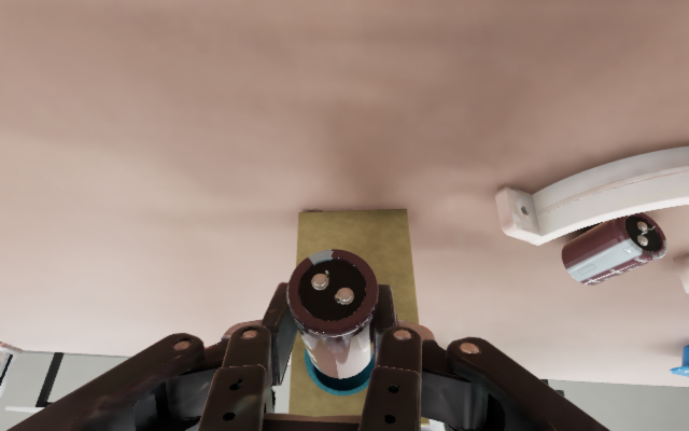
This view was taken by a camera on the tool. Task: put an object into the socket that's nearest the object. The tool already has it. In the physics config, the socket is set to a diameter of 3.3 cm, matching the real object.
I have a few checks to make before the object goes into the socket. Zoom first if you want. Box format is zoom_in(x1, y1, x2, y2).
zoom_in(270, 230, 450, 410)
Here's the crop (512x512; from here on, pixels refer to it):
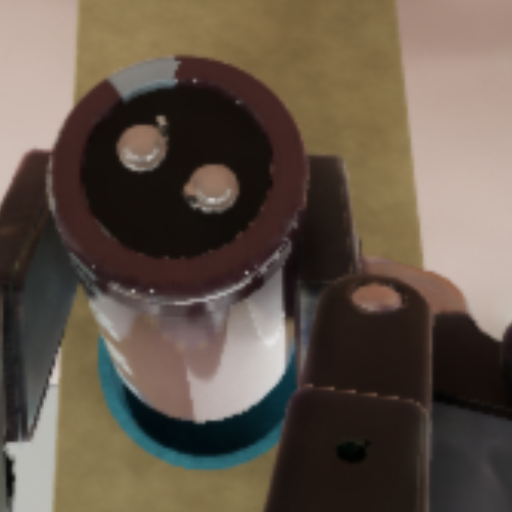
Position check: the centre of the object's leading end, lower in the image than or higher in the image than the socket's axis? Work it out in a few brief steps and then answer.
Leading end at (202, 323), socket at (207, 350)
Gap along the axis ≈ 13.1 mm
Pushed straight in, it lands at (206, 338)
Its miss has a component of 11.8 px toward the top of the picture
Scale that way ≈ 6.12 px/mm
Offset = 11.8 / 6.12 = 1.9 mm
Final answer: higher
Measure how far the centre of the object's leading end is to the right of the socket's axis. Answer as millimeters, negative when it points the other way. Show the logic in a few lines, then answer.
Leading end at (202, 323), socket at (207, 350)
Gap along the axis ≈ 13.1 mm
Pushed straight in, it lands at (206, 338)
Its miss has a component of 0.6 px to the left
Scale that way ≈ 5.9 px/mm
Offset = 0.6 / 5.9 = 0.1 mm
Final answer: -0.1
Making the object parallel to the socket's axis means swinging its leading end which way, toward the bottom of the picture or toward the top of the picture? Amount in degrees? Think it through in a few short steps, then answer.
Leading end at (202, 323)
50 mm back along its center line: (182, 199)
If it were straight, that would be at (178, 238)
The difference has a component of 39.7 px toward the top of the picture
At about 8.04 px/mm, that's 39.7 / 8.04 = 4.9 mm
Its back end leans asin(4.9 / 50) = 6° that way, so its leading end points toward the bottom of the picture
Final answer: up, 6 deg
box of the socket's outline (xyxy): [109, 253, 305, 456]
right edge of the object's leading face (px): (297, 322)
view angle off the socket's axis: 10 deg
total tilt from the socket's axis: 6 deg
